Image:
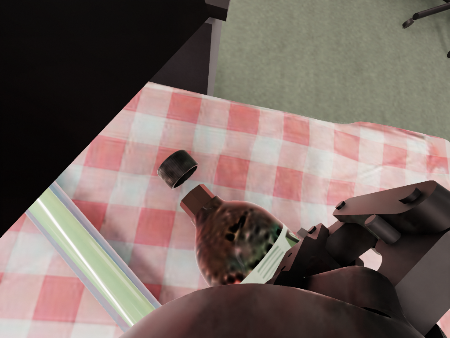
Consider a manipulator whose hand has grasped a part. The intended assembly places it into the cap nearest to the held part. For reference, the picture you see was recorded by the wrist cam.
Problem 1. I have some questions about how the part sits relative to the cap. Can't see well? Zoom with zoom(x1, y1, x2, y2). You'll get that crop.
zoom(130, 120, 300, 290)
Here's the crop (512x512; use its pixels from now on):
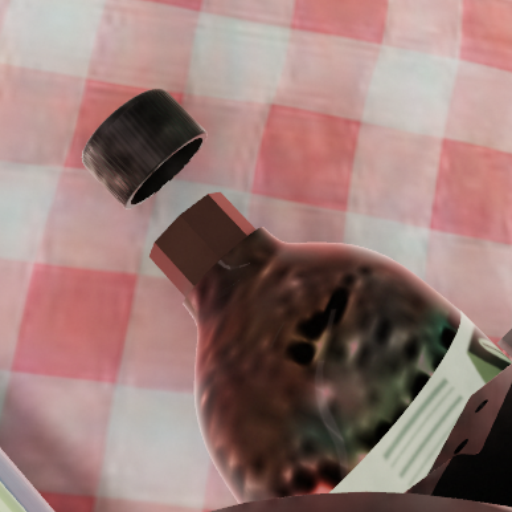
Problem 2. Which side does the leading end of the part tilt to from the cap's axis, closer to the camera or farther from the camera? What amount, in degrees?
farther, 6°
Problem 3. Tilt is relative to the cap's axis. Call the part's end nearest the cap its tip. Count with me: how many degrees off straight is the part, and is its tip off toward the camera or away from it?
6 degrees, away from the camera.
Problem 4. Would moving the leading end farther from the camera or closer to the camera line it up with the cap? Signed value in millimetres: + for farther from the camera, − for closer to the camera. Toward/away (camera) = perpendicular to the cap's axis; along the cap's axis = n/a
4.4
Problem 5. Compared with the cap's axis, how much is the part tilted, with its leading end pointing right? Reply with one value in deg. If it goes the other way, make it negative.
0
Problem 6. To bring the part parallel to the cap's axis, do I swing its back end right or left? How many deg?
0°
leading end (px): (185,223)
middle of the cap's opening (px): (167,171)
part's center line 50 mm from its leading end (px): (328,376)
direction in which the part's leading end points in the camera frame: [-0.70, -0.69, 0.18]
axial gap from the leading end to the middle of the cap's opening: 13.4 mm
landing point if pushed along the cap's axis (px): (148,184)
